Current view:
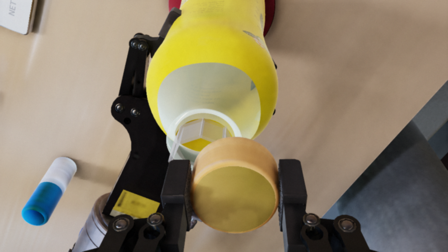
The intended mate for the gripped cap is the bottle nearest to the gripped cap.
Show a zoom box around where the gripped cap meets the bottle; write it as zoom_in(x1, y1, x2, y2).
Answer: zoom_in(120, 42, 330, 252)
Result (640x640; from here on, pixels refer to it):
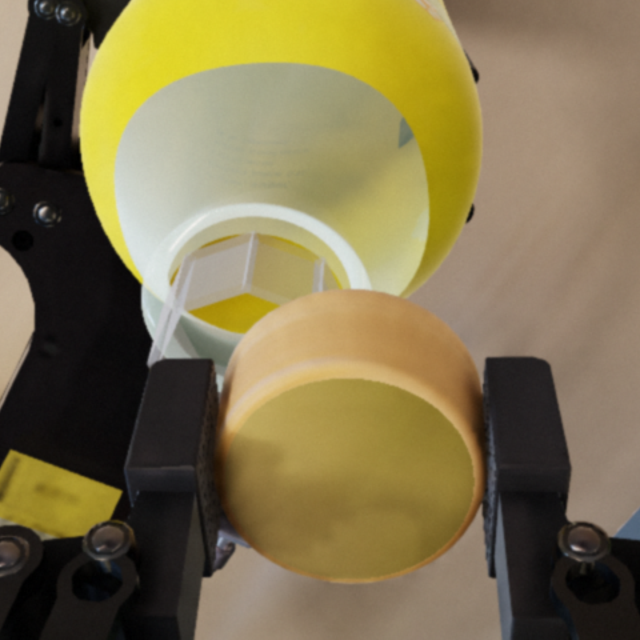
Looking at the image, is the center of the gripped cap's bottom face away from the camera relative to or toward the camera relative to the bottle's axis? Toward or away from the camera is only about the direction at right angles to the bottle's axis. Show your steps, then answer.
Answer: Leading end at (351, 399), bottle at (248, 367)
Gap along the axis ≈ 8.3 mm
Pushed straight on, it lands at (352, 358)
Its miss has a component of 17.6 px toward the camera
Scale that way ≈ 6.24 px/mm
Offset = 17.6 / 6.24 = 2.8 mm
=> toward
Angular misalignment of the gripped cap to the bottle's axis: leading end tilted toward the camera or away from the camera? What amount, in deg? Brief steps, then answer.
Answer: Leading end at (351, 399)
10 mm back along its center line: (350, 449)
If it were straight, that would be at (350, 454)
The difference has a component of 5.5 px toward the camera
At about 6.65 px/mm, that's 5.5 / 6.65 = 0.8 mm
Its back end leans asin(0.8 / 10) = 5° that way, so its leading end points away from the camera
=> away, 5 degrees
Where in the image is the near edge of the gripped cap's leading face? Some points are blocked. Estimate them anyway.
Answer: (364, 287)
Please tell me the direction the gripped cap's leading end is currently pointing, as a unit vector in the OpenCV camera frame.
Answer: [0.04, -0.46, 0.89]
